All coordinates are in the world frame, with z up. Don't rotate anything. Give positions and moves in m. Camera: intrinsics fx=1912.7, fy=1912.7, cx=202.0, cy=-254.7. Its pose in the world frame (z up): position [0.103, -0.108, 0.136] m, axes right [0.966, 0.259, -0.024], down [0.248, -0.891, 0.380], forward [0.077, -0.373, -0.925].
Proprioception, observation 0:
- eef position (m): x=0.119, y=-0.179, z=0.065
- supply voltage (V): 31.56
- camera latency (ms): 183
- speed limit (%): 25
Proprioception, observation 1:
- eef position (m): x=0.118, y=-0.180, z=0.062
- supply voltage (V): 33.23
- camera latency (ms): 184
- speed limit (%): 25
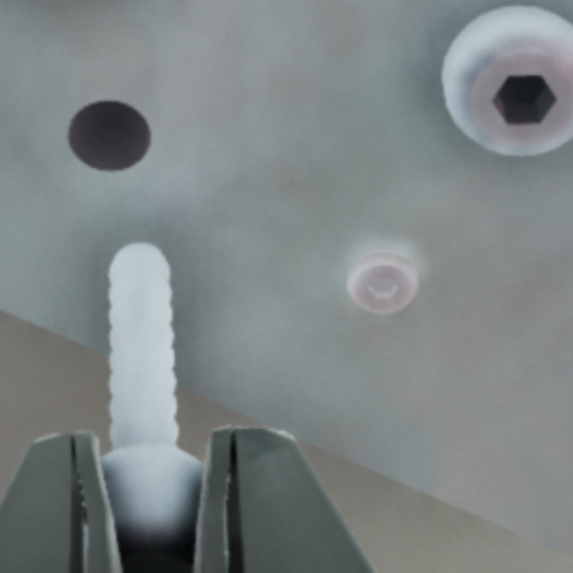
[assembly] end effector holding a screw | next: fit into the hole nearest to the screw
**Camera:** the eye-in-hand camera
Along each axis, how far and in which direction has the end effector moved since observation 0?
x=-0.001, y=-0.001, z=-0.003
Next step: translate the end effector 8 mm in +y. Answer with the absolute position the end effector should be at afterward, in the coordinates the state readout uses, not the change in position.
x=0.118, y=-0.172, z=0.062
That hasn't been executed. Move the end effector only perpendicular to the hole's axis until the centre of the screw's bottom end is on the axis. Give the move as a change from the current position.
x=-0.004, y=0.007, z=0.000
